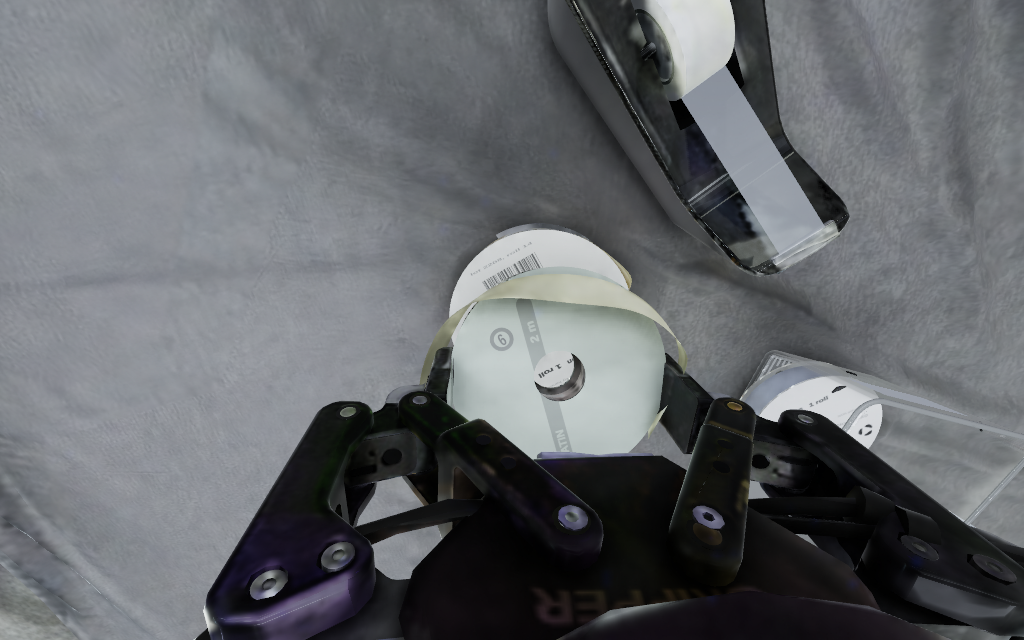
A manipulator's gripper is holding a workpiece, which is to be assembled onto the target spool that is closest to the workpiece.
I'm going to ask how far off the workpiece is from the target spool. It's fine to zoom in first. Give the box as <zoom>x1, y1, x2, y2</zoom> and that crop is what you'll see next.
<zoom>340, 210, 750, 620</zoom>
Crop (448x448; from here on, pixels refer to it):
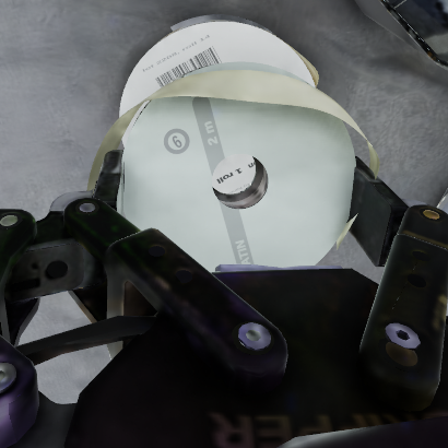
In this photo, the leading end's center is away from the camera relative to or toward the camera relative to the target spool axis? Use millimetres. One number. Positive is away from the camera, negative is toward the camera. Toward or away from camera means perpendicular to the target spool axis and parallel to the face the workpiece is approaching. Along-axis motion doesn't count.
0.2
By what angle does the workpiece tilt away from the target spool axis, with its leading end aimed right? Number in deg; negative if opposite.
-6
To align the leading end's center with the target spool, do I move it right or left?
Right
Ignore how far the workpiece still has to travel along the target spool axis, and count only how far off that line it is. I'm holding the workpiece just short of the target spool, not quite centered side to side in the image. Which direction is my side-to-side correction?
Rightward.
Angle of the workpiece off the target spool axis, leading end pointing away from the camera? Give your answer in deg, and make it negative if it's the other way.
14
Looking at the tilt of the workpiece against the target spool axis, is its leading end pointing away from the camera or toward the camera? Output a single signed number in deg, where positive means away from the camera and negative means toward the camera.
14
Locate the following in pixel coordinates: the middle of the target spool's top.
(219, 124)
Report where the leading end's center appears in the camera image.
(230, 169)
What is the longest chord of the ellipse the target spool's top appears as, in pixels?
201 px
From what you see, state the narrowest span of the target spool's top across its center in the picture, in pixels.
187 px
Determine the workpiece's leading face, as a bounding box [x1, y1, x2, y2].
[124, 63, 333, 269]
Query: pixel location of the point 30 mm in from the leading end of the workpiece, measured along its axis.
(245, 189)
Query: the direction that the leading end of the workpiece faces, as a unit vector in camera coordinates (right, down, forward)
[-0.07, -0.11, 0.99]
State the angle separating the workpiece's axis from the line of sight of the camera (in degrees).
16 deg
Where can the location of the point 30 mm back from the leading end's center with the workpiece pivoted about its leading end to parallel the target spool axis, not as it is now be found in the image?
(242, 212)
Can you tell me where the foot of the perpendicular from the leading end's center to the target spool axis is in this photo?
(232, 168)
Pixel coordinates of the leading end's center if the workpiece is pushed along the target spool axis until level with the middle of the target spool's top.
(218, 125)
